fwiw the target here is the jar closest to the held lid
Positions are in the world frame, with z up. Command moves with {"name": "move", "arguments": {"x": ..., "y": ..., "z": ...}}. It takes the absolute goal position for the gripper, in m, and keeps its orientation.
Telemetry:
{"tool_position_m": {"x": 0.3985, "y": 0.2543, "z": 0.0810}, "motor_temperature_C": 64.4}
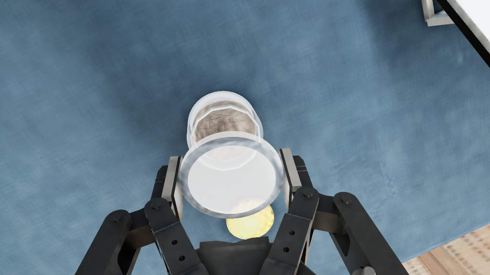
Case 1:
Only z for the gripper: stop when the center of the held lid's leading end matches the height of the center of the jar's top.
{"name": "move", "arguments": {"x": 0.3985, "y": 0.2543, "z": 0.0240}}
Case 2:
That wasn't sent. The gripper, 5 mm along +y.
{"name": "move", "arguments": {"x": 0.3985, "y": 0.2593, "z": 0.0810}}
